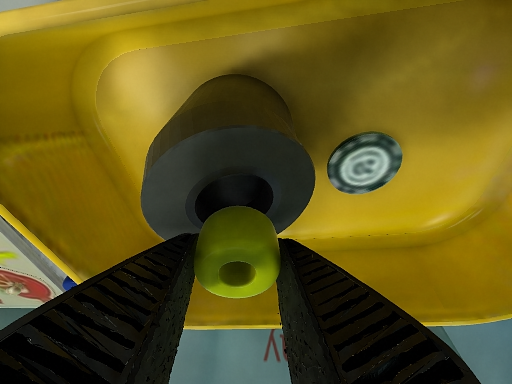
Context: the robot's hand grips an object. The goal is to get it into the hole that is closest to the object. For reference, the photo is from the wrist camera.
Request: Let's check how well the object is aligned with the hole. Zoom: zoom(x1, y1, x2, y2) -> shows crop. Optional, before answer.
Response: zoom(160, 140, 360, 340)
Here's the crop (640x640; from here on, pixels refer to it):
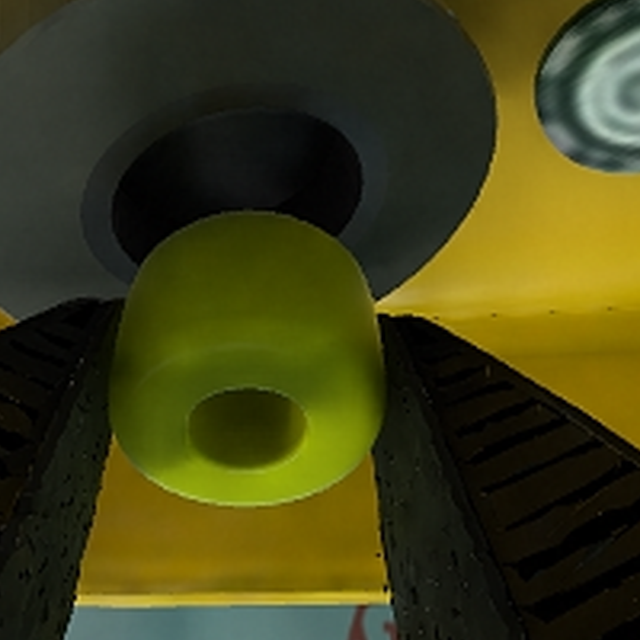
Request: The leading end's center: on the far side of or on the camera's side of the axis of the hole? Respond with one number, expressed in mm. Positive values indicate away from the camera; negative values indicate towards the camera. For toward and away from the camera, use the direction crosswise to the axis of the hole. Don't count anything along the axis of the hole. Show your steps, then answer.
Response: Leading end at (251, 295), hole at (241, 206)
Gap along the axis ≈ 8.2 mm
Pushed straight in, it lands at (239, 243)
Its miss has a component of 34.8 px away from the camera
Scale that way ≈ 5.38 px/mm
Offset = 34.8 / 5.38 = 6.5 mm
Answer: 6.5
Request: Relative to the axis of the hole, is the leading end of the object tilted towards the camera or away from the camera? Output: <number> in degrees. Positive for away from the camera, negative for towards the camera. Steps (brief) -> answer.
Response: If it were straight, the object would be seen about 54° from end-on
It's seen about 42° from end-on
Its rear end leans 54 - 42 = 12° towards the camera, so its leading end points away from the camera
Answer: 12
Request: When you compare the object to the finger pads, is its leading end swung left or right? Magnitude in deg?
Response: 0 degrees
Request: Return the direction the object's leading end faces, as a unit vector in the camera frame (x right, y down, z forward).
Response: [-0.04, -0.54, 0.84]
